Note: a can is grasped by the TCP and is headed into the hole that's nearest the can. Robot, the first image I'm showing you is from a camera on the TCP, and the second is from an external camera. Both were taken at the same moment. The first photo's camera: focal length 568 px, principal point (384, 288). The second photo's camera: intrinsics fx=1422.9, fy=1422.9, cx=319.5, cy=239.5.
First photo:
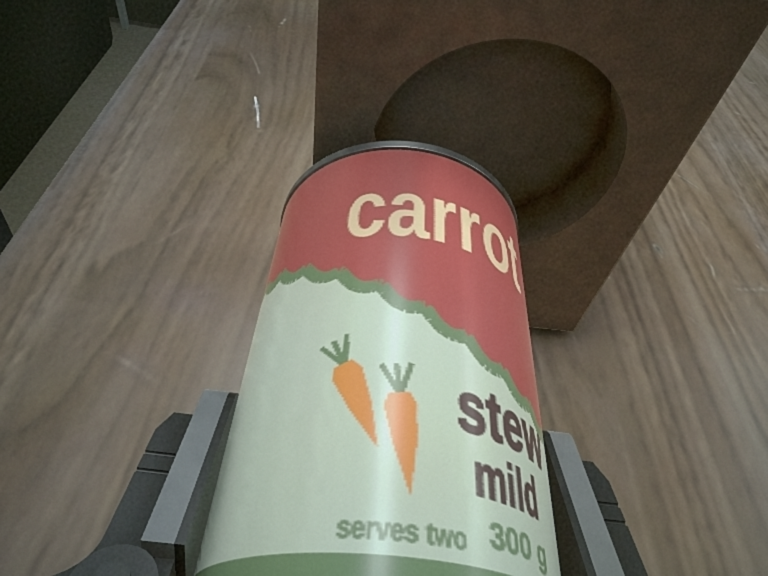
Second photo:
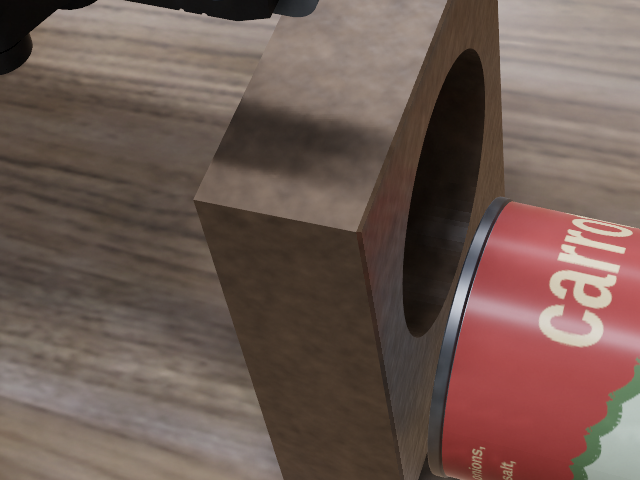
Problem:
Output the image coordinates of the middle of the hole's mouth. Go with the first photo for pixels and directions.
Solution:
(494, 162)

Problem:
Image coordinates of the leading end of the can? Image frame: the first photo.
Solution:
(398, 237)

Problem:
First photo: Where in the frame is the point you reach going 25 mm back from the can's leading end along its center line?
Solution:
(394, 306)

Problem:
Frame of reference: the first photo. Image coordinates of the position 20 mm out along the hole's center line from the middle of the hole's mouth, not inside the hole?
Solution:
(501, 211)

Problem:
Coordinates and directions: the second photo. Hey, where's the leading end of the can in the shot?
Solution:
(468, 335)

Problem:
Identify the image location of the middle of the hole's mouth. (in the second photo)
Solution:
(446, 194)

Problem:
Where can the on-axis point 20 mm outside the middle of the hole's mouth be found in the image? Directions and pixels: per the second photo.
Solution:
(531, 210)

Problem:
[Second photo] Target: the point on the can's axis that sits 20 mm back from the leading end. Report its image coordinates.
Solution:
(553, 355)

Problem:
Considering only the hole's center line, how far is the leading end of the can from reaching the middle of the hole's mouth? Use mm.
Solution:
10.5 mm

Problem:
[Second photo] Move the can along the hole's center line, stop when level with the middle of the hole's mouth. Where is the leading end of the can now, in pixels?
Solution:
(425, 325)

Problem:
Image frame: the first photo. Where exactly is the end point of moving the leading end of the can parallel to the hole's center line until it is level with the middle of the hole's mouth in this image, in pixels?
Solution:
(399, 212)

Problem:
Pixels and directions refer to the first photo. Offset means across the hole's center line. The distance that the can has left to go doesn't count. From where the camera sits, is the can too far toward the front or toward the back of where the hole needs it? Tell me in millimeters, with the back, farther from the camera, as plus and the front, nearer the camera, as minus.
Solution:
+15.9 mm

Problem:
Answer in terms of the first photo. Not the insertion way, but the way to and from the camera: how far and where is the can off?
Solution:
15.9 mm too far from the camera

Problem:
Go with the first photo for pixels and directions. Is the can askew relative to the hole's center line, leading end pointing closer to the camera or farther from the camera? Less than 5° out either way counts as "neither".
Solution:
neither

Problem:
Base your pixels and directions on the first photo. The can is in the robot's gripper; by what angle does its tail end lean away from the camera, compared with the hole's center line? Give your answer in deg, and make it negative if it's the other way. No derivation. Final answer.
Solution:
+1.4

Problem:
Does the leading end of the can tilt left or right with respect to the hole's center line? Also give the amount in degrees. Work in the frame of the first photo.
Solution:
1.1° right

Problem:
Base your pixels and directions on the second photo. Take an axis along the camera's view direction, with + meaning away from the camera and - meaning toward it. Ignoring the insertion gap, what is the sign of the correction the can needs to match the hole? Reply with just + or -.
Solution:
-

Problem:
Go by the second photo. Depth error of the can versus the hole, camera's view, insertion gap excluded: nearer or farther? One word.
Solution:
farther
